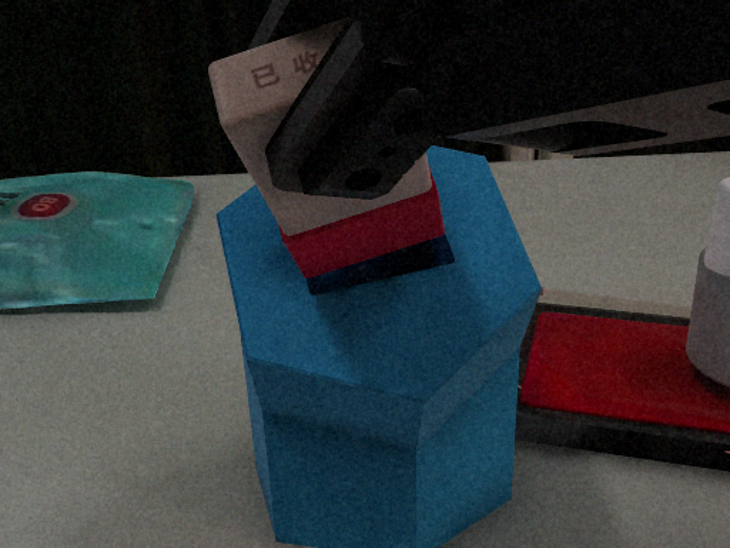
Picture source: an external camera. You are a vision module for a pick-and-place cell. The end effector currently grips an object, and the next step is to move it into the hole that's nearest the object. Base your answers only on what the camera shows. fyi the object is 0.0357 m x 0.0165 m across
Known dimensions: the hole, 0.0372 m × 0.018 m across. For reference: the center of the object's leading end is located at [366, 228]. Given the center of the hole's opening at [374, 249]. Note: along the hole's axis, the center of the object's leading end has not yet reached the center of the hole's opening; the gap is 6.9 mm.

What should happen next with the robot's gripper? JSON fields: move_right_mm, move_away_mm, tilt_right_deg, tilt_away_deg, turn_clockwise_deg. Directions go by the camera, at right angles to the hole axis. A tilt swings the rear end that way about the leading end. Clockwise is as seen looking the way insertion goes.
{"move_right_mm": 2.1, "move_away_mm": -1.6, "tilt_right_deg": 9, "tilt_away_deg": 7, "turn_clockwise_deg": 0}
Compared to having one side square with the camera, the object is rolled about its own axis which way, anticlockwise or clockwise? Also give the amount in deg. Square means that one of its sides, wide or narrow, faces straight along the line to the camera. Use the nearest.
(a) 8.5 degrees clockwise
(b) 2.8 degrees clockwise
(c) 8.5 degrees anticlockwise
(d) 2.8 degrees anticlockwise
b
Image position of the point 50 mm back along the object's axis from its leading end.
[323, 112]
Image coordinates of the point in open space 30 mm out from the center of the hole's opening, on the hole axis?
[375, 176]
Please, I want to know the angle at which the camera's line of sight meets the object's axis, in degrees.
28.0 degrees
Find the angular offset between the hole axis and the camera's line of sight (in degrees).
32.2 degrees
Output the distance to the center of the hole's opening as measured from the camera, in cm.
20.3 cm
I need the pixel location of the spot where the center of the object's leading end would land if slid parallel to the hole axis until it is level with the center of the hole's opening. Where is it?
[366, 243]
